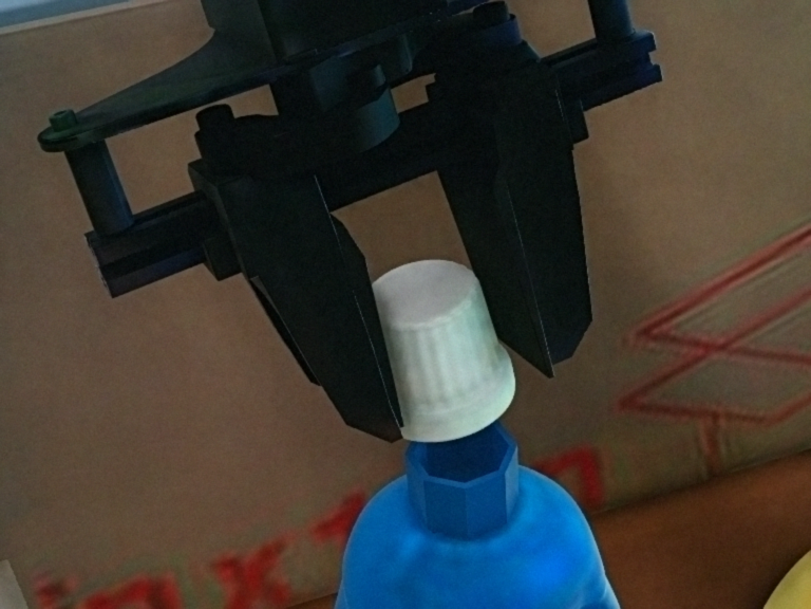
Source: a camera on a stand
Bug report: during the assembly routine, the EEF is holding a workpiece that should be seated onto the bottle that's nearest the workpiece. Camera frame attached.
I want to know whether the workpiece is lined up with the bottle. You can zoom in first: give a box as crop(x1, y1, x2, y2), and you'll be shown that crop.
crop(270, 210, 600, 540)
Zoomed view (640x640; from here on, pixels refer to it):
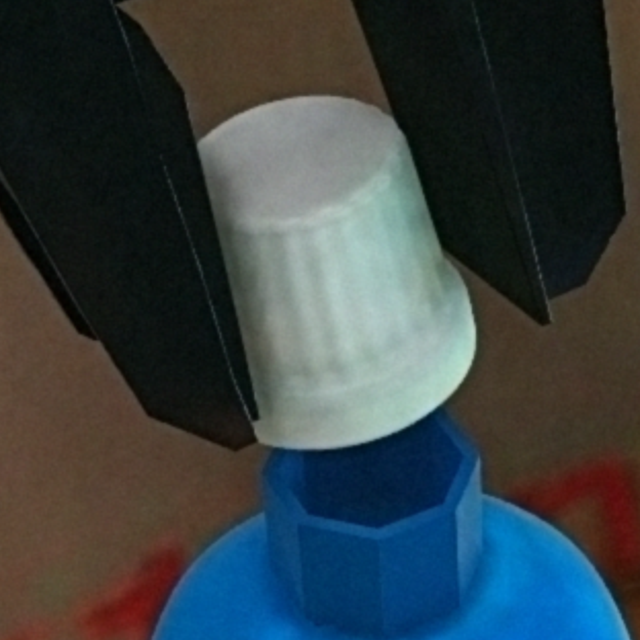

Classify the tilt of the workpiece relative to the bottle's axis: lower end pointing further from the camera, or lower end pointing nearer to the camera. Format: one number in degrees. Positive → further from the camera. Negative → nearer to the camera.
-2.9

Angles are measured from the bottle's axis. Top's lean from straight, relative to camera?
2.9° away from the camera.

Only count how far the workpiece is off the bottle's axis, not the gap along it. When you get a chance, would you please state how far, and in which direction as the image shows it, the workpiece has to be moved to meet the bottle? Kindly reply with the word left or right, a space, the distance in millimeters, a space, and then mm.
right 2.3 mm

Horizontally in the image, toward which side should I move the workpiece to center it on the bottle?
The right.

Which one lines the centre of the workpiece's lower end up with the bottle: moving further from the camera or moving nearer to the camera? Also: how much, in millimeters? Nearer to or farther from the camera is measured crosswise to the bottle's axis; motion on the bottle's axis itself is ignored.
Nearer, 2.0 mm

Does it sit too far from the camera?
Yes.
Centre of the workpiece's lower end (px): [339, 364]
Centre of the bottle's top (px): [370, 463]
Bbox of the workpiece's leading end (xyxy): [203, 279, 478, 456]
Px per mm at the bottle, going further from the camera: 7.2
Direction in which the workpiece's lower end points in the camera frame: [0.20, 0.81, 0.55]
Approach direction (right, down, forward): [0.07, 0.80, 0.60]
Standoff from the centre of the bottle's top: 10.9 mm
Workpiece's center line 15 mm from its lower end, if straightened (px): [331, 237]
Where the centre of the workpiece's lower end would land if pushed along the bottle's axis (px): [345, 451]
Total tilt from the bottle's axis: 8.3 deg
